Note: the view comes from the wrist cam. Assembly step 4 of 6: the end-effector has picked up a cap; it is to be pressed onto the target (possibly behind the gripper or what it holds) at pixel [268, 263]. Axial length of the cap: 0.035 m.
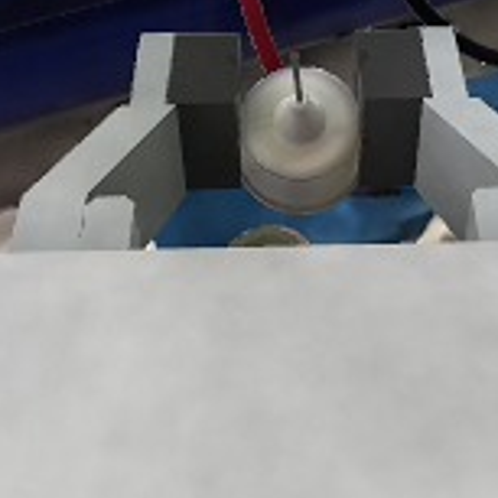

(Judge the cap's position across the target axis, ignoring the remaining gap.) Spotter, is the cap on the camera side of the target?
No
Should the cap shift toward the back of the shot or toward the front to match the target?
Toward the front
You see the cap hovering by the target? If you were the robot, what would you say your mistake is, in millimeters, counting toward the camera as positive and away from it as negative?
-8.1 mm
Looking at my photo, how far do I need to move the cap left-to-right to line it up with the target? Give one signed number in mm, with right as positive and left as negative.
-6.0 mm
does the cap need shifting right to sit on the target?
no
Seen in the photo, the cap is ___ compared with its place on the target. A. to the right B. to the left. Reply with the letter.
A
